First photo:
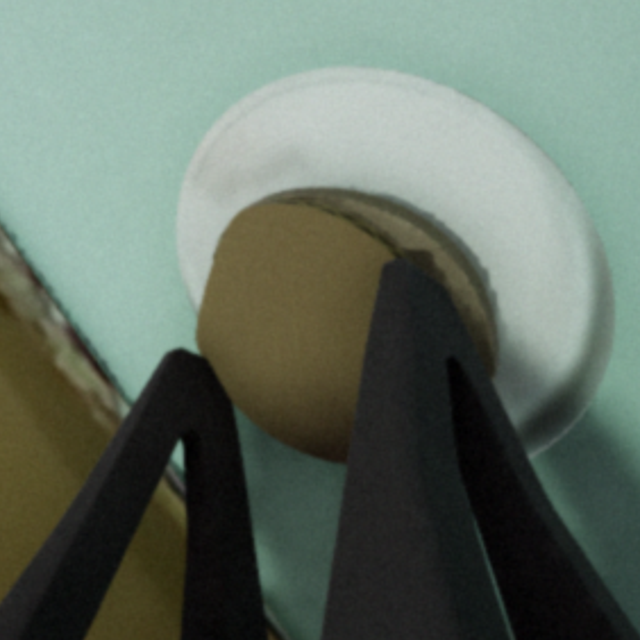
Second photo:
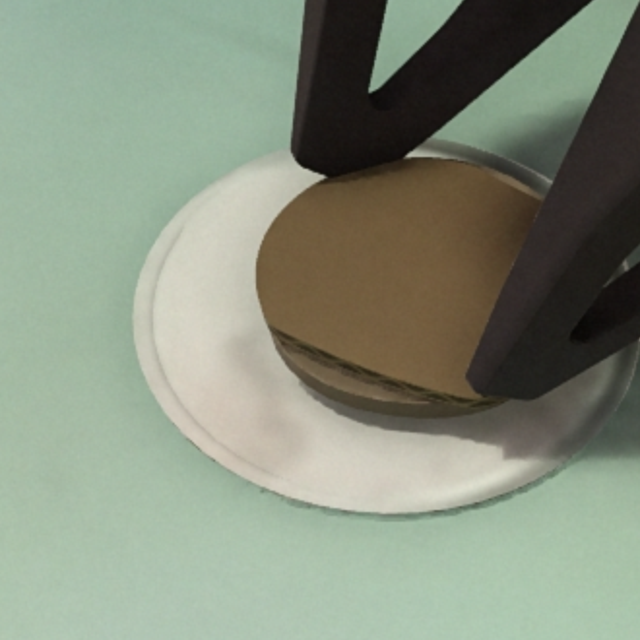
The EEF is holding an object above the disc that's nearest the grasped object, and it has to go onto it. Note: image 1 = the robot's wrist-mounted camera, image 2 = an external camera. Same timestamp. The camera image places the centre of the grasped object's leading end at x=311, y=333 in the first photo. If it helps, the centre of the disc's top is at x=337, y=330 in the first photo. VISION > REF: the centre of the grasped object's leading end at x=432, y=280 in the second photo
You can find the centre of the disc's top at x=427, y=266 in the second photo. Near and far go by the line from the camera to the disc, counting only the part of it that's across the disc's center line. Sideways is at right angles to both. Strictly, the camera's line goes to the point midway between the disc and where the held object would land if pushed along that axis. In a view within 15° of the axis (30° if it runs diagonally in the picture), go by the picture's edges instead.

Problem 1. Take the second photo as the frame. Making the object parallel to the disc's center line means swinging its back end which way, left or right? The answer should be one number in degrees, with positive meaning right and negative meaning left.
-0.7

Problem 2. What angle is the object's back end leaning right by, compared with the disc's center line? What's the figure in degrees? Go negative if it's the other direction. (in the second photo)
0.7

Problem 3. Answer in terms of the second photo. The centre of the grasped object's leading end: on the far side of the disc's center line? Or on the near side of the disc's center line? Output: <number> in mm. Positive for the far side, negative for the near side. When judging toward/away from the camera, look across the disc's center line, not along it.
-5
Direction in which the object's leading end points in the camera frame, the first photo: [0.47, -0.34, 0.81]
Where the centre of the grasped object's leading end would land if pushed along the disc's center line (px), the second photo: x=432, y=286
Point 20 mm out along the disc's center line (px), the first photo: x=284, y=394

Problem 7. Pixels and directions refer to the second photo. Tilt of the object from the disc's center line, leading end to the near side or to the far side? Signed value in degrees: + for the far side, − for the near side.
0.7

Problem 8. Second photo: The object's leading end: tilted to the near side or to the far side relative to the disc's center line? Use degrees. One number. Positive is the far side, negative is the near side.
0.7
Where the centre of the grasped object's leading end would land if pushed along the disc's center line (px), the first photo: x=315, y=329
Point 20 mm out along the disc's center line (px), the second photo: x=424, y=176
